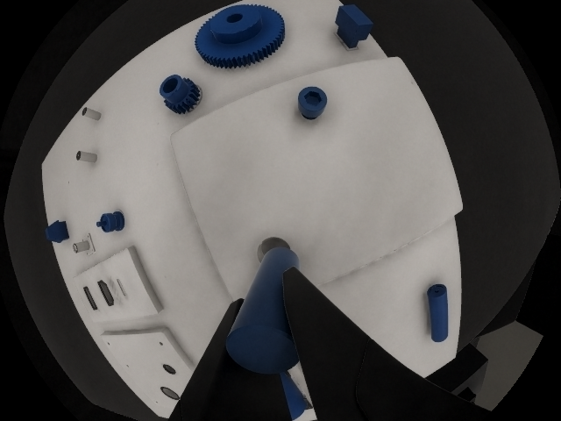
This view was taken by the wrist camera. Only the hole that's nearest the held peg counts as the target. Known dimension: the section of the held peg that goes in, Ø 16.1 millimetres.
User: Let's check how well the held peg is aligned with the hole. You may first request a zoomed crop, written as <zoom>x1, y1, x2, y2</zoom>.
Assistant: <zoom>180, 200, 360, 380</zoom>
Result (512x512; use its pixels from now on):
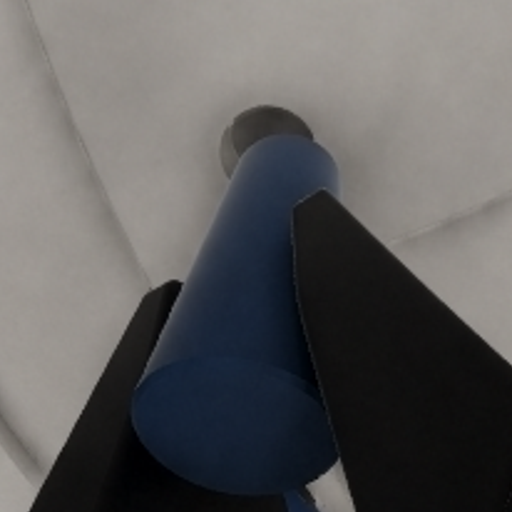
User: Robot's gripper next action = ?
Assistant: Swing the held peg's rear end 4° toward the camera, pivoting on its leading end. Shift the held peg 4.1 mm left. Then push it straight in.
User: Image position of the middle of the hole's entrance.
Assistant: (267, 153)
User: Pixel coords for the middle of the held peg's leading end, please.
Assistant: (287, 183)
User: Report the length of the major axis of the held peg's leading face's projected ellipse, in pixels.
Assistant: 107 px
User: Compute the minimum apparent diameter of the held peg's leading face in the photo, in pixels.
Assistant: 97 px
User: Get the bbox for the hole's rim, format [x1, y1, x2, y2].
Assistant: [220, 106, 316, 199]
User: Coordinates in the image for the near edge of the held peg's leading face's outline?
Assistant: (299, 133)
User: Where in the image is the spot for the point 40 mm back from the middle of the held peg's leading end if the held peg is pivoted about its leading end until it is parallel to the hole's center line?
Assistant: (263, 333)
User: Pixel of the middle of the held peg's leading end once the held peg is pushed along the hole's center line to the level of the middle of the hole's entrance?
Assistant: (291, 157)
